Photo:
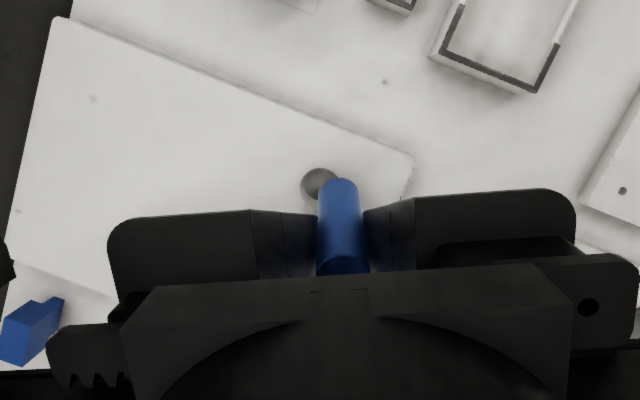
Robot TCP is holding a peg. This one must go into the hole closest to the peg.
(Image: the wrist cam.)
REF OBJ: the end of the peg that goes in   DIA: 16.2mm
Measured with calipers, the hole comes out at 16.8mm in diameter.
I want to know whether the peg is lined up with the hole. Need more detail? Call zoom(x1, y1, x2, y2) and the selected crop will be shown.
zoom(270, 140, 430, 300)
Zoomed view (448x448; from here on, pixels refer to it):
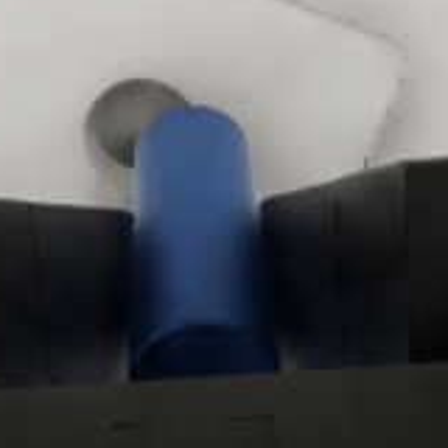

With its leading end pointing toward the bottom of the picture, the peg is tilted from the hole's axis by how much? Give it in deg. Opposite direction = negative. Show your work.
Leading end at (192, 155)
30 mm back along its center line: (195, 273)
If it were straight, that would be at (189, 213)
The difference has a component of 63.1 px toward the bottom of the picture
At about 8.15 px/mm, that's 63.1 / 8.15 = 7.7 mm
Its tail end leans asin(7.7 / 30) = 15° that way, so its leading end points toward the top of the picture
=> -15

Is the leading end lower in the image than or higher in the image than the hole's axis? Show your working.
Leading end at (192, 155), hole at (141, 136)
Gap along the axis ≈ 5.2 mm
Pushed straight in, it lands at (192, 146)
Its miss has a component of 10.0 px toward the bottom of the picture
Scale that way ≈ 6.76 px/mm
Offset = 10.0 / 6.76 = 1.5 mm
=> lower

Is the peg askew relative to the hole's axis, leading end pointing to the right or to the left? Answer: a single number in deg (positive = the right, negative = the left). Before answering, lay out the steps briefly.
Leading end at (192, 155)
30 mm back along its center line: (195, 273)
If it were straight, that would be at (189, 213)
The difference has a component of 7.1 px to the right
At about 8.52 px/mm, that's 7.1 / 8.52 = 0.8 mm
Its tail end leans asin(0.8 / 30) = 2° that way, so its leading end points to the left
=> -2

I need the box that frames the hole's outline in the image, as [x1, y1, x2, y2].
[83, 78, 199, 192]

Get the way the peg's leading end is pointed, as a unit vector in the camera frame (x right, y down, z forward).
[0.02, -0.48, 0.88]

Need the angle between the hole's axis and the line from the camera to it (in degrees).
13

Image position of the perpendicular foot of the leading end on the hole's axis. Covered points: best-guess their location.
(139, 144)
